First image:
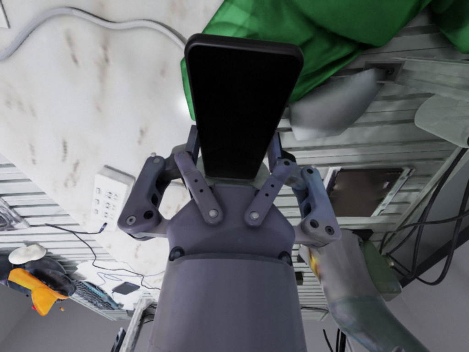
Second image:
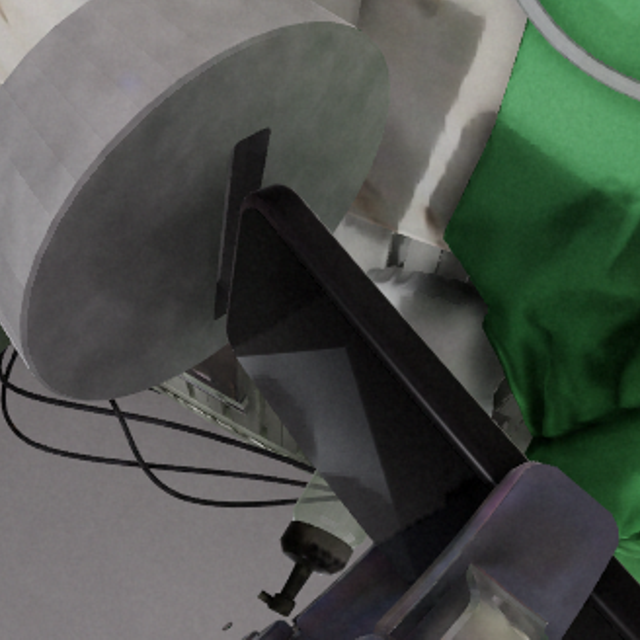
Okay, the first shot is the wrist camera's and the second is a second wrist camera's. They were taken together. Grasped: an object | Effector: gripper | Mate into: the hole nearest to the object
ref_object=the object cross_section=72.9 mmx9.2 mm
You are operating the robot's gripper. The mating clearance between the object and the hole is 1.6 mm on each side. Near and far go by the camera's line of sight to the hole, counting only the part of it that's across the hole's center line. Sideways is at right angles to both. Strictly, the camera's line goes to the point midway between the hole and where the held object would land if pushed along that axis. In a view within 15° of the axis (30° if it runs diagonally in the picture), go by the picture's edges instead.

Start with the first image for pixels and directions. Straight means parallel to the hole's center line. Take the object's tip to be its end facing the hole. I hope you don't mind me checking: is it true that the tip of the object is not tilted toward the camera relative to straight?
Yes

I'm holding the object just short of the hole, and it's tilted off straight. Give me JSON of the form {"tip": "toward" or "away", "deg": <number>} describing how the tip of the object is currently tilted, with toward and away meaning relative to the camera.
{"tip": "away", "deg": 10}

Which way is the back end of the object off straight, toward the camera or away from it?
Toward the camera, by 10°.

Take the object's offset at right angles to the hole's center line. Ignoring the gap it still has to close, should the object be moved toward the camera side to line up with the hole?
No

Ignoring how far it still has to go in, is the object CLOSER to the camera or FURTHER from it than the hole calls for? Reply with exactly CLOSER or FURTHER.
CLOSER
